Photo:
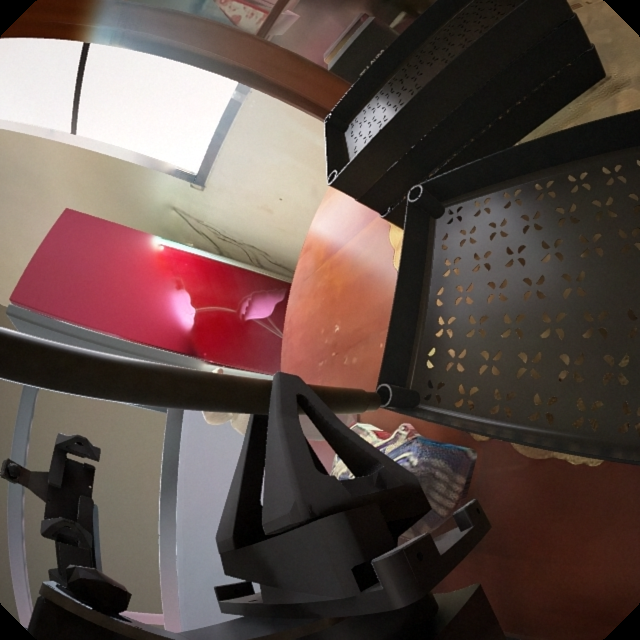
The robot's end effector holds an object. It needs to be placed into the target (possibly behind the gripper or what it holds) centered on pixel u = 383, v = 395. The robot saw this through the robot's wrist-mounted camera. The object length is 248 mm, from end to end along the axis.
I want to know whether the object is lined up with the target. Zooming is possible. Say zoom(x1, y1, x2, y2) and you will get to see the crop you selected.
zoom(320, 350, 420, 450)
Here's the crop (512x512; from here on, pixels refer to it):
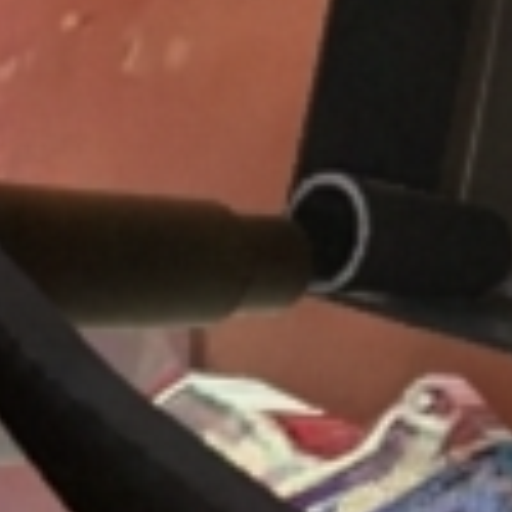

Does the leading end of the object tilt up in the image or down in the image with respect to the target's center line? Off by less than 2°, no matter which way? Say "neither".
up

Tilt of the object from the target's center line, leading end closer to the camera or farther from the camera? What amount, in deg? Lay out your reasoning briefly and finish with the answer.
If it were straight, the object would be seen about 47° from end-on
It's seen about 33° from end-on
Its rear end leans 47 - 33 = 14° closer to the camera, so its leading end points farther from the camera
Answer: farther, 14°

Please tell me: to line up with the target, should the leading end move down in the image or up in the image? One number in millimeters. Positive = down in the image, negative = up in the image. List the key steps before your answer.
Leading end at (274, 263), target at (322, 233)
Gap along the axis ≈ 9.6 mm
Pushed straight in, it lands at (323, 269)
Its miss has a component of 35.7 px down in the image
Scale that way ≈ 7.1 px/mm
Offset = 35.7 / 7.1 = 5.0 mm
Answer: -5.0
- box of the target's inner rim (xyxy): [288, 184, 358, 283]
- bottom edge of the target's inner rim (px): (314, 283)
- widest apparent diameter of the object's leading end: 99 px
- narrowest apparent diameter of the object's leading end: 83 px
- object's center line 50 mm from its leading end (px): (23, 257)
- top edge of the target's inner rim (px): (330, 184)
